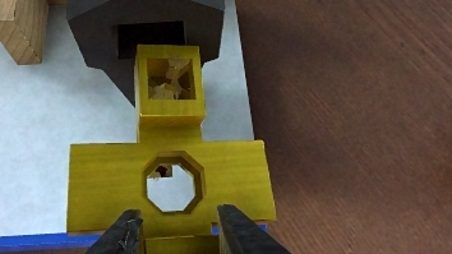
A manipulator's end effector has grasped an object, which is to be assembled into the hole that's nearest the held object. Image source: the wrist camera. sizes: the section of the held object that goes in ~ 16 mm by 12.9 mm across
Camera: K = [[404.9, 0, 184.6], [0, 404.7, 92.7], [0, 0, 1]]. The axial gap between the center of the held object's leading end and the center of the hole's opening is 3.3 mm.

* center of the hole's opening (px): [149, 41]
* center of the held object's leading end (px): [165, 57]
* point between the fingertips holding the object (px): [181, 231]
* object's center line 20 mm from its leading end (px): [170, 126]
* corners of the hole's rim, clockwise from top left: [108, 25], [186, 20], [186, 55], [118, 59]
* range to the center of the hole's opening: 11.0 cm
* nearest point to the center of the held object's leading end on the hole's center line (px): [150, 51]
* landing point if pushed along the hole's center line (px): [164, 47]

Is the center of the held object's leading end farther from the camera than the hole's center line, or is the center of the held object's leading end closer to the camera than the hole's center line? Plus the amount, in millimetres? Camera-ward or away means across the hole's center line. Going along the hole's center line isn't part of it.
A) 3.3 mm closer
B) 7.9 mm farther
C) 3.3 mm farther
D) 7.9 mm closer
C

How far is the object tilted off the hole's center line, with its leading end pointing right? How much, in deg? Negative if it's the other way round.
-0.5

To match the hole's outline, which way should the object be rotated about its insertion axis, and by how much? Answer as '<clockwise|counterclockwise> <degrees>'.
counterclockwise 10.1
